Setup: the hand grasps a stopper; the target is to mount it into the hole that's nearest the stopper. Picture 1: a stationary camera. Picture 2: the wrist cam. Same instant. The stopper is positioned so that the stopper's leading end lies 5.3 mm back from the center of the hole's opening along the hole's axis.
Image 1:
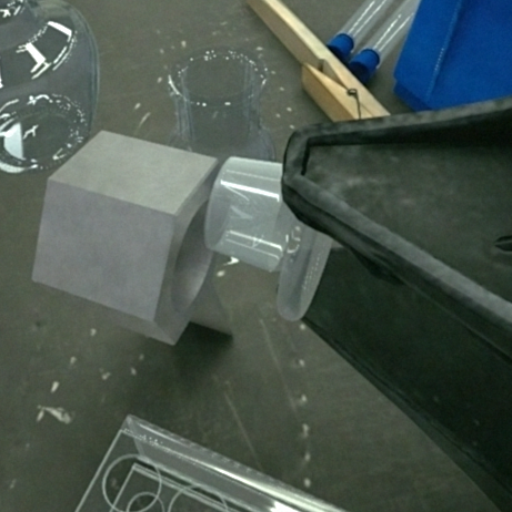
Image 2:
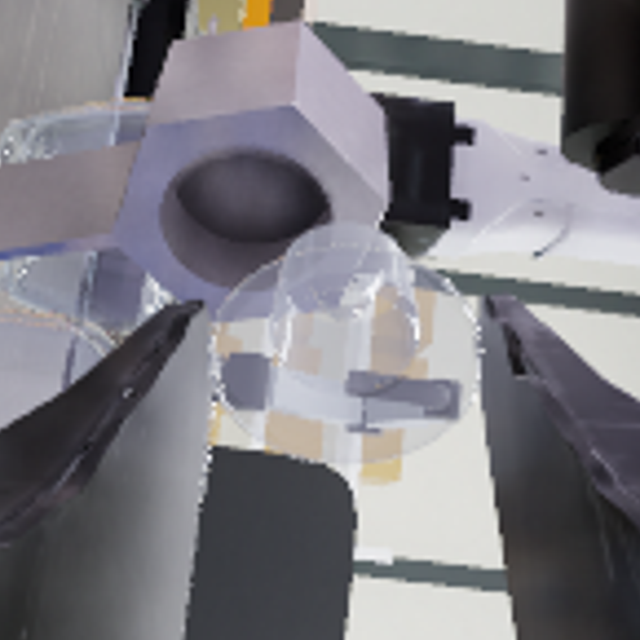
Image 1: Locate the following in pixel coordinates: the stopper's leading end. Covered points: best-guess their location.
(222, 203)
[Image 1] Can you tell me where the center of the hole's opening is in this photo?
(196, 256)
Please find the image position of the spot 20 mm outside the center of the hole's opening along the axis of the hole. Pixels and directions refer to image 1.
(278, 281)
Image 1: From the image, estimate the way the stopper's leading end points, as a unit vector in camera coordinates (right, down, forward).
[-0.91, -0.28, 0.32]
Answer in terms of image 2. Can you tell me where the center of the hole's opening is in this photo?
(246, 222)
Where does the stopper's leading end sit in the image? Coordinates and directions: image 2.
(344, 274)
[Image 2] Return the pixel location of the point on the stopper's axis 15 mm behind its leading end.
(344, 337)
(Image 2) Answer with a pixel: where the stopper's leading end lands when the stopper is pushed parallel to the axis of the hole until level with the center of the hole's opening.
(344, 254)
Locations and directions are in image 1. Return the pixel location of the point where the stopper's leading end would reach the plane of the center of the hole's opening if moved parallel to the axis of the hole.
(199, 197)
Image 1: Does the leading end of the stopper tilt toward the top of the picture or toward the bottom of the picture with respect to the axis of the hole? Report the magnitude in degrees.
1° down
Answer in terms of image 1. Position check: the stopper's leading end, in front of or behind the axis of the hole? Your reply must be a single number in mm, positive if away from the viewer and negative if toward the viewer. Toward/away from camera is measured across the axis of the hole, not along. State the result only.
-11
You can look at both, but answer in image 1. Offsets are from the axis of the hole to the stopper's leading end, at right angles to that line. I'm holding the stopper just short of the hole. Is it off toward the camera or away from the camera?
It's off toward the camera.
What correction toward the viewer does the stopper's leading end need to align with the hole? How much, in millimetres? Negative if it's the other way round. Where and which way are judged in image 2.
5
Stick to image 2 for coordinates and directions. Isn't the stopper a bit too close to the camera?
No
